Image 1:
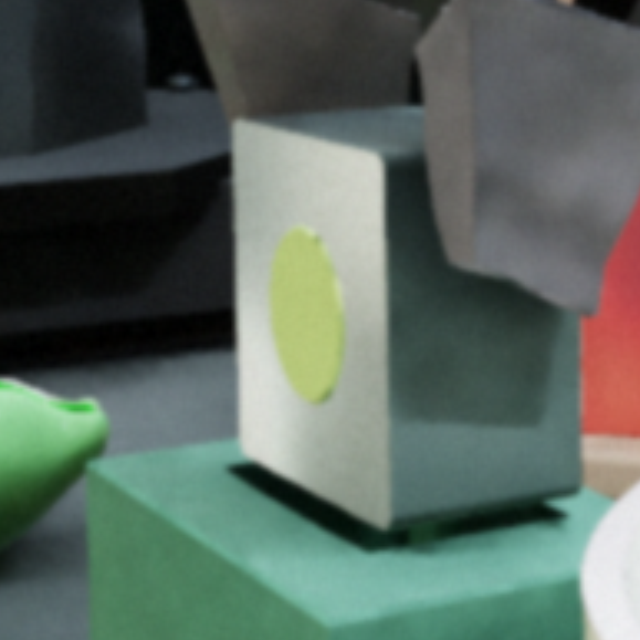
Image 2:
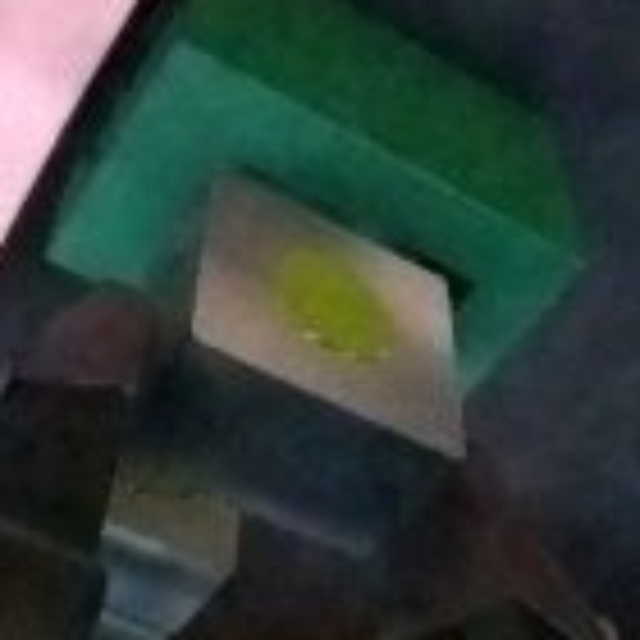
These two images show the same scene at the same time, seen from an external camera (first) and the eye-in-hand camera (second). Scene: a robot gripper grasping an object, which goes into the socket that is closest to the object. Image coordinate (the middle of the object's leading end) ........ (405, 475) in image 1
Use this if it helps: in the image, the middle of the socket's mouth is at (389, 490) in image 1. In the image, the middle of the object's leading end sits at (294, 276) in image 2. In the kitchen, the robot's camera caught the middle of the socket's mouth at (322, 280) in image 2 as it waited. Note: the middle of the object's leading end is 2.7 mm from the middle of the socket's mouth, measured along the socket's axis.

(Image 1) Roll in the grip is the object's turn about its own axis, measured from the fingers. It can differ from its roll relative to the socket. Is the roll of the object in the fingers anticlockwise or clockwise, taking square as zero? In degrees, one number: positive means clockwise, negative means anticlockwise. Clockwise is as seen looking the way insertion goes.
-2
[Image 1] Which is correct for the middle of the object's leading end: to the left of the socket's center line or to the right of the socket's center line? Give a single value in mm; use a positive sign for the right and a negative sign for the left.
1.7
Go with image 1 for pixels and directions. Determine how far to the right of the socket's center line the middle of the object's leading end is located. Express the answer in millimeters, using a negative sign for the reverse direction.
1.7
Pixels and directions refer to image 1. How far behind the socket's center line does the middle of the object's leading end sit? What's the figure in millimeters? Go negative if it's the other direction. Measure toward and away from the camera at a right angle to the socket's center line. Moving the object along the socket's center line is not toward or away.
-4.4
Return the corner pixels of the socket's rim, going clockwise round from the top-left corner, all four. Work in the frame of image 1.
(218, 467), (410, 437), (574, 515), (364, 553)
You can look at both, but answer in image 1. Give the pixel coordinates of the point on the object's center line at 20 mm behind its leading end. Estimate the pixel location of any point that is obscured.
(402, 290)
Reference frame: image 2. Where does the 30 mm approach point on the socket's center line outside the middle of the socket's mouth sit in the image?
(319, 420)
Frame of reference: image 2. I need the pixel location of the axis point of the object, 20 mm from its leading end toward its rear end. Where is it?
(291, 367)
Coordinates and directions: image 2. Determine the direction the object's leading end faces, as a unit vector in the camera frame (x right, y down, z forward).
[0.01, -0.59, 0.81]
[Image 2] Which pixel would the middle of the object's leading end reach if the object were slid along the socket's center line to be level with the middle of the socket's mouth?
(295, 264)
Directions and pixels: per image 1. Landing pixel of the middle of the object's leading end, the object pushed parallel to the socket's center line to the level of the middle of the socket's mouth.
(406, 501)
